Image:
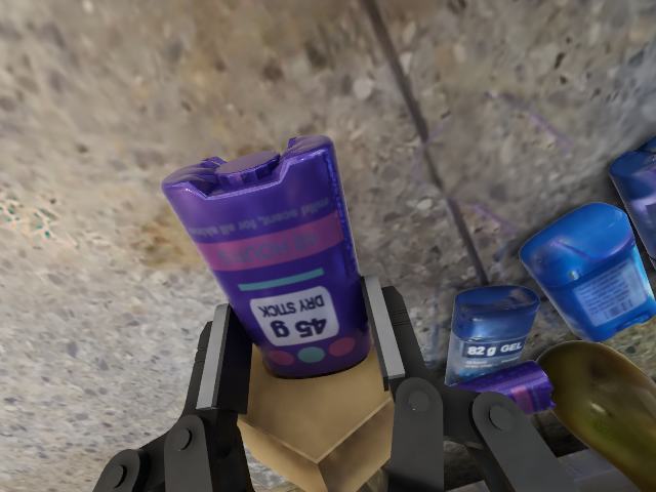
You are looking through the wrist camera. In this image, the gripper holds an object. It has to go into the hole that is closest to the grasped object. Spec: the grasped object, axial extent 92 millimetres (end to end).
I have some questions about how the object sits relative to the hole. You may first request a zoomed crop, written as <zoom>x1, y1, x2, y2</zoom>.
<zoom>110, 60, 500, 450</zoom>
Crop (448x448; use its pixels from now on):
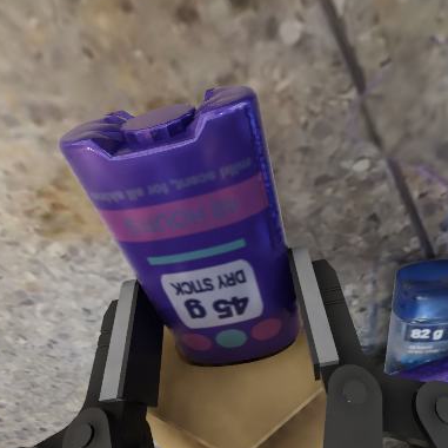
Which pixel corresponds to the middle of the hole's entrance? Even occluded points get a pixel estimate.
(236, 333)
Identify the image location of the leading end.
(239, 328)
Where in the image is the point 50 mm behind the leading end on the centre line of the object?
(205, 239)
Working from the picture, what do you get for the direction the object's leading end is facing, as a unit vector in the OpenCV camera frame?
[0.21, 0.80, 0.56]
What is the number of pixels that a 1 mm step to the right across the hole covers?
2.3
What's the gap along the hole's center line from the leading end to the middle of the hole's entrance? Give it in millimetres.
4.0 mm
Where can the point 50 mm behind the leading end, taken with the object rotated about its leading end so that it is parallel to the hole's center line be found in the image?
(212, 229)
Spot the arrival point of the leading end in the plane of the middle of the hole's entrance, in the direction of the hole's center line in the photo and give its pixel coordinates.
(241, 334)
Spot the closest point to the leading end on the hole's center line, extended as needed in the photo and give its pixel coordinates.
(234, 327)
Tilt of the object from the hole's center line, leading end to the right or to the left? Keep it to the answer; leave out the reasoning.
right
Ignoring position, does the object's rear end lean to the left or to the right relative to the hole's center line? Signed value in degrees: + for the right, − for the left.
-4
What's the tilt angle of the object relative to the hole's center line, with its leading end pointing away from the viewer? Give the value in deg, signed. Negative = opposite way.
5
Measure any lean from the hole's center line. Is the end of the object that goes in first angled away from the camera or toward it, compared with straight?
away
